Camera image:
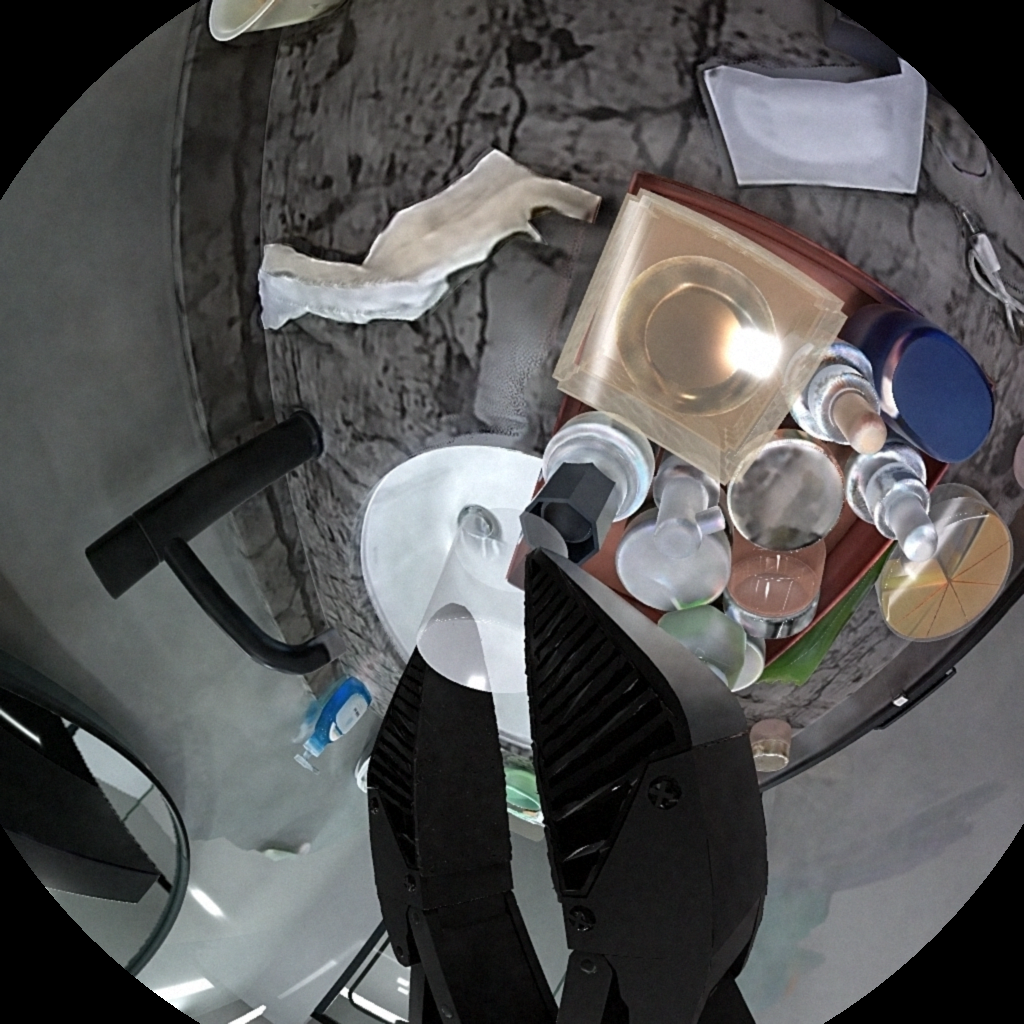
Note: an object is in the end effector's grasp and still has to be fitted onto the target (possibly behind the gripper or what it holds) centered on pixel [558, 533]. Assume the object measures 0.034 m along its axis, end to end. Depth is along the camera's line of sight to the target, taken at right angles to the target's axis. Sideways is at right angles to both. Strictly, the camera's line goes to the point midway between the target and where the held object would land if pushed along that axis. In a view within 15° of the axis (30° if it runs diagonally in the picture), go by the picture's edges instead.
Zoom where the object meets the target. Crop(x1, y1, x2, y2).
crop(380, 400, 690, 710)
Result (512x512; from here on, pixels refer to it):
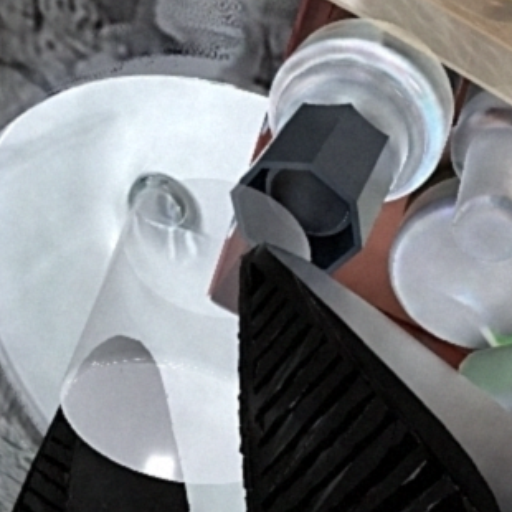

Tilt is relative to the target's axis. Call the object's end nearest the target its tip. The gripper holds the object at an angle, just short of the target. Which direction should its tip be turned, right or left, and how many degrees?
Right, 16 degrees

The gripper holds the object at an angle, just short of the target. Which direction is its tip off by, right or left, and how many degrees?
Left, 16 degrees
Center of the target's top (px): (295, 220)
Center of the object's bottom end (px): (215, 254)
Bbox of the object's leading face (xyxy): [123, 178, 310, 317]
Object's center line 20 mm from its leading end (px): (192, 348)
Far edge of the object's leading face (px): (182, 308)
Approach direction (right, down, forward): [0.43, -0.52, 0.73]
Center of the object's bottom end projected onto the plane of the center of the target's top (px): (253, 201)
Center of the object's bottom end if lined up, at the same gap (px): (260, 275)
